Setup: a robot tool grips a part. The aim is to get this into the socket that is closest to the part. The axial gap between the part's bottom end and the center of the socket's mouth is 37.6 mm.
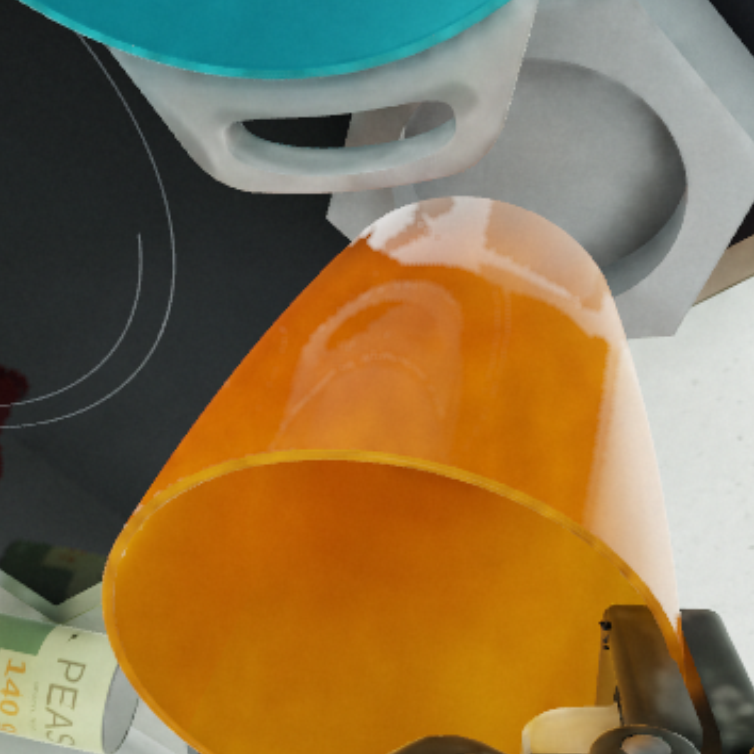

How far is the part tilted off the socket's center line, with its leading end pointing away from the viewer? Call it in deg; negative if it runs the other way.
5.1
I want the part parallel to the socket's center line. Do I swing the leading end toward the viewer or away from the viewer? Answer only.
Toward
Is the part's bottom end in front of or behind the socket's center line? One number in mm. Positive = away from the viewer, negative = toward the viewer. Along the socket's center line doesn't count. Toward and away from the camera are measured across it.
1
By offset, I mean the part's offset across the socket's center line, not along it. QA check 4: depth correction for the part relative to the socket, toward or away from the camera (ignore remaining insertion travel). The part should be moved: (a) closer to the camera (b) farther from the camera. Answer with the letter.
a
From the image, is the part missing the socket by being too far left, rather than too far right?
Yes
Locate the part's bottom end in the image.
(471, 322)
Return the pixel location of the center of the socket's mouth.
(536, 196)
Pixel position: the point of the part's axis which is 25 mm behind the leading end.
(448, 413)
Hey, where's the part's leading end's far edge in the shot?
(448, 428)
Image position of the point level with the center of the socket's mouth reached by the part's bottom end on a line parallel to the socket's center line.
(503, 194)
